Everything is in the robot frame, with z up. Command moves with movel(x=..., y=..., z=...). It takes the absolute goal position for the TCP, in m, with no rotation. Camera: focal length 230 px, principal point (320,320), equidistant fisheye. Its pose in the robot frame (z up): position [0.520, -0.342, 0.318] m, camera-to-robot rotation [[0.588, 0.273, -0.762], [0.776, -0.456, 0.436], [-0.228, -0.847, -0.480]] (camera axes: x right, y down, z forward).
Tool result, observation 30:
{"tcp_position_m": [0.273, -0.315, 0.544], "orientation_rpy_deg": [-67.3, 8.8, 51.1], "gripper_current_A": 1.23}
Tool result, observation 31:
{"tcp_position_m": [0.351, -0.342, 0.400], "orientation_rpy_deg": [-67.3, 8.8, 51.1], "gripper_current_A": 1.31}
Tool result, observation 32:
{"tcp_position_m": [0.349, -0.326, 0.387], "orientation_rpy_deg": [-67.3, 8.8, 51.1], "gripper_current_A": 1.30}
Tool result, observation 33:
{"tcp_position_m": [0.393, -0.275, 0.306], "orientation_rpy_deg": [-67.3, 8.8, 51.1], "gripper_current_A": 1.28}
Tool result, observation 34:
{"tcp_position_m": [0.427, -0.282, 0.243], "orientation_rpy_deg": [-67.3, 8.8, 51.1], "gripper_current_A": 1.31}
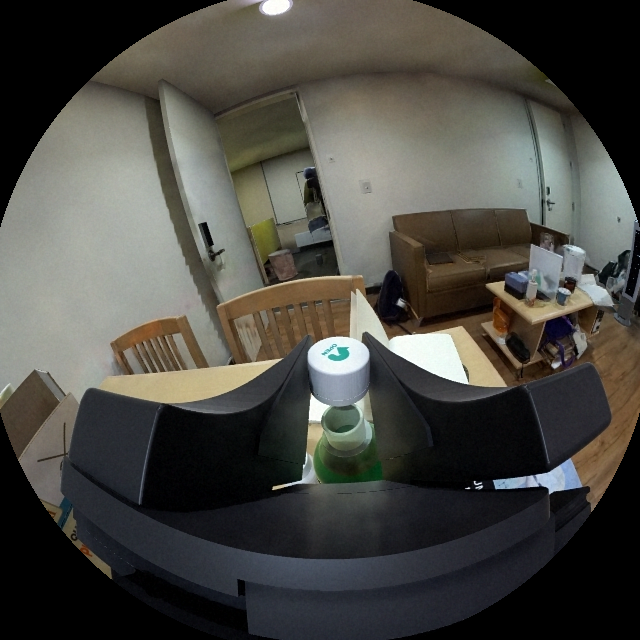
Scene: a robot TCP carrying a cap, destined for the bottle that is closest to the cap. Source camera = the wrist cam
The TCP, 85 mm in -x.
movel(x=0.342, y=-0.282, z=0.243)

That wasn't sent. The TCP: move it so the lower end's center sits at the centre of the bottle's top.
movel(x=0.428, y=-0.286, z=0.218)

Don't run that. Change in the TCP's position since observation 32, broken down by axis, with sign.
[0.078, 0.044, -0.144]

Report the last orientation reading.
[-67.3, 8.8, 51.1]
